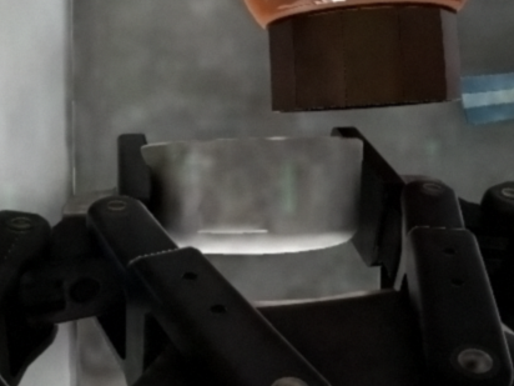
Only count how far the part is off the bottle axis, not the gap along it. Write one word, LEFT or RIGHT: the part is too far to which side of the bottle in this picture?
LEFT

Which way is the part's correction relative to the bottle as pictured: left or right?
Right

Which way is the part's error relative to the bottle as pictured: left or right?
Left

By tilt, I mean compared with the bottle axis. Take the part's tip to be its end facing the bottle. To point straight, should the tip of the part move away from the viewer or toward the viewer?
toward

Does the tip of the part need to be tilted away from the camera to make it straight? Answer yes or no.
no
